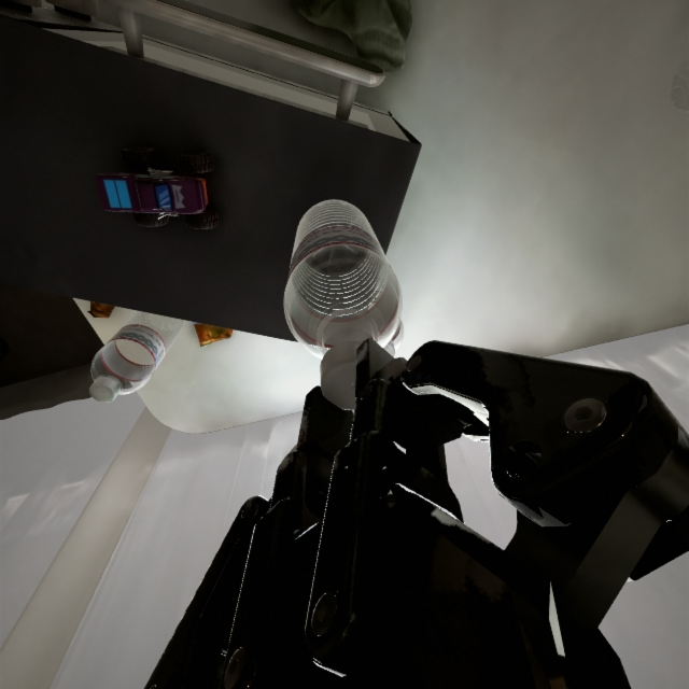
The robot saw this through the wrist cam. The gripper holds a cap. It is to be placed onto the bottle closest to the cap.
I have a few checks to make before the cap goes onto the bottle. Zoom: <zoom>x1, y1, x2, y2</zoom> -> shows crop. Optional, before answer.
<zoom>280, 280, 410, 410</zoom>
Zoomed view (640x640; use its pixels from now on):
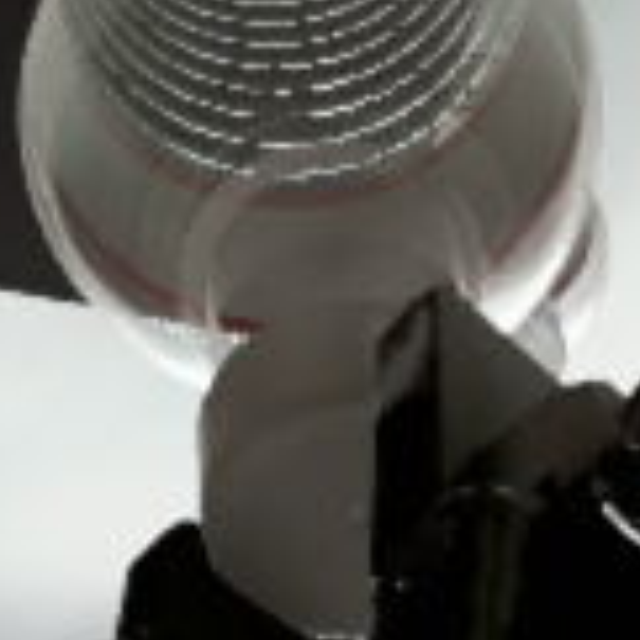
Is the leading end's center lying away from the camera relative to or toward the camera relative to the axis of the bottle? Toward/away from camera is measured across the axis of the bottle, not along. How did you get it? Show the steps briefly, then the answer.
Leading end at (351, 435), bottle at (334, 283)
Gap along the axis ≈ 14.9 mm
Pushed straight on, it lands at (340, 348)
Its miss has a component of 64.6 px away from the camera
Scale that way ≈ 9.05 px/mm
Offset = 64.6 / 9.05 = 7.1 mm
Final answer: away
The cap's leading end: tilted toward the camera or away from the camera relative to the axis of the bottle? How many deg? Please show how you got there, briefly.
Leading end at (351, 435)
10 mm back along its center line: (358, 501)
If it were straight, that would be at (359, 502)
The difference has a component of 0.9 px toward the camera
At about 9.6 px/mm, that's 0.9 / 9.6 = 0.1 mm
Its tail end leans asin(0.1 / 10) = 1° that way, so its leading end points away from the camera
Final answer: 1° away
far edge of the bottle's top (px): (349, 410)
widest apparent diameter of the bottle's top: 305 px
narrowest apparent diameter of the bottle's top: 265 px
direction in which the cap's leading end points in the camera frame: [-0.05, -0.50, 0.87]
